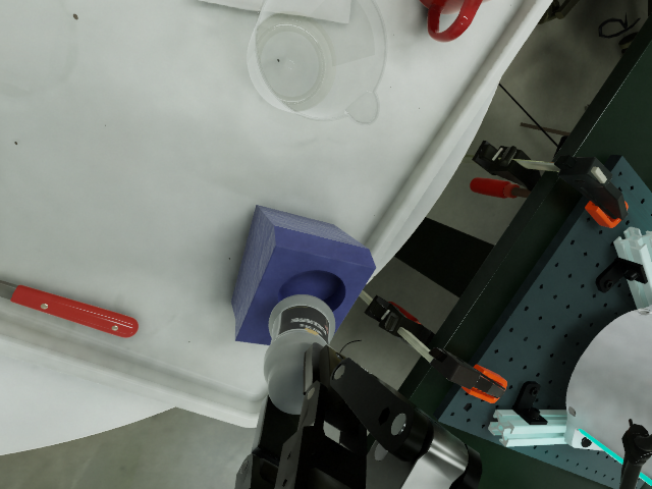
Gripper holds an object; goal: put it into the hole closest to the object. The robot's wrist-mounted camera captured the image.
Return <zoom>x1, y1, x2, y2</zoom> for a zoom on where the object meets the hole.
<zoom>120, 179, 430, 489</zoom>
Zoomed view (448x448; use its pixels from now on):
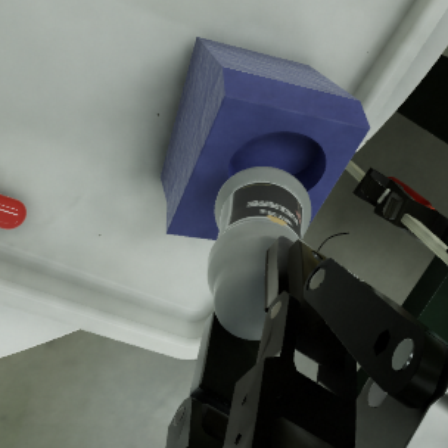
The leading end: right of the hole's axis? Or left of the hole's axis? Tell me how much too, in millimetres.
left, 9.8 mm
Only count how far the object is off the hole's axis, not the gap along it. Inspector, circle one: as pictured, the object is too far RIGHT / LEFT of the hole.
Left
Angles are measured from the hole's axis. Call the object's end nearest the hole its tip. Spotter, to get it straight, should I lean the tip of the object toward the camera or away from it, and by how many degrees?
Toward the camera, 22.4°
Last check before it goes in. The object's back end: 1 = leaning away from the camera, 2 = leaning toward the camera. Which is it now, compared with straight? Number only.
2
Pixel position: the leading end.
(263, 209)
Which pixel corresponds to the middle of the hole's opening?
(277, 168)
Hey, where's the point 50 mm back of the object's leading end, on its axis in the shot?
(257, 274)
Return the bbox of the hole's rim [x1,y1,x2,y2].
[228, 131, 326, 202]
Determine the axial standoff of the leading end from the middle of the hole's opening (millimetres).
24.3 mm
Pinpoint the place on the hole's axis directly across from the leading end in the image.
(284, 206)
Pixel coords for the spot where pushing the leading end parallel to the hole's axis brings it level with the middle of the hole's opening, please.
(258, 171)
